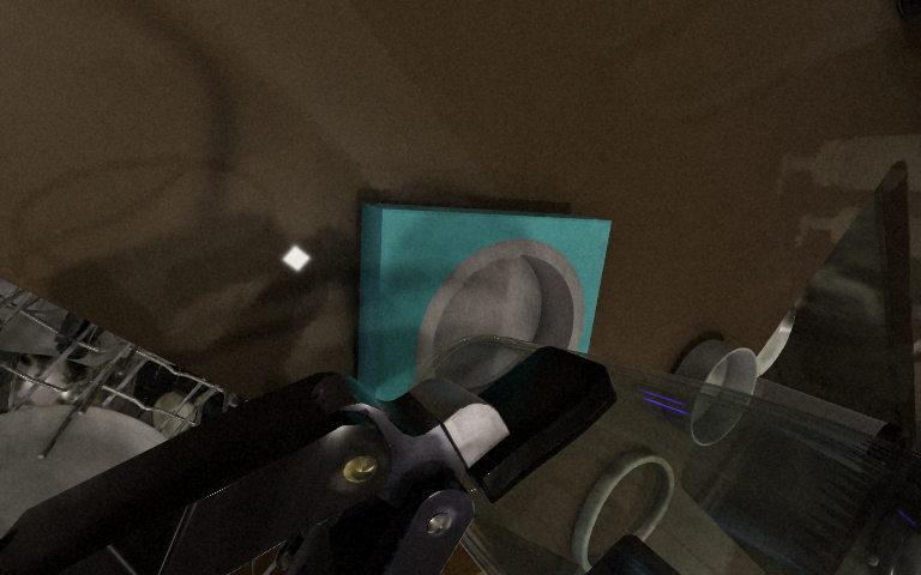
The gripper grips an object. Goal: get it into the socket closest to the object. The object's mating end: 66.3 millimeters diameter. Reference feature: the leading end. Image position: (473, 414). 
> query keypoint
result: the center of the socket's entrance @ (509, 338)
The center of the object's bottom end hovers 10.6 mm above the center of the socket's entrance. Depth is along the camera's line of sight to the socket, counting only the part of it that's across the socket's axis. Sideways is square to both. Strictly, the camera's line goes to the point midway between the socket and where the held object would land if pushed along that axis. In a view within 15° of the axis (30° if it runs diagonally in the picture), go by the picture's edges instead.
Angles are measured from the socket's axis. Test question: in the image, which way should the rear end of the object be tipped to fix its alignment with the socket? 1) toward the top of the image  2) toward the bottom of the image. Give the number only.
2

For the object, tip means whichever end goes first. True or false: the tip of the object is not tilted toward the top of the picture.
True

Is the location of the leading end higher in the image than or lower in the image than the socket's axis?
lower

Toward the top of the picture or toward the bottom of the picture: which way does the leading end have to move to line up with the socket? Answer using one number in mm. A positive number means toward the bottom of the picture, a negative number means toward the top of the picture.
-32.9

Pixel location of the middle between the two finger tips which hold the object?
(640, 460)

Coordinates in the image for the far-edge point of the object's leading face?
(522, 448)

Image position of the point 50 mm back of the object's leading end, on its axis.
(570, 473)

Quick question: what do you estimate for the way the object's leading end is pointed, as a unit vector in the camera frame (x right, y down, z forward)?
[-0.52, -0.06, 0.85]

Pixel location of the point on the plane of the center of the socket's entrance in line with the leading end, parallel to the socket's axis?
(461, 400)

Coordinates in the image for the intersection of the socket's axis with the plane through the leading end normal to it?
(524, 347)
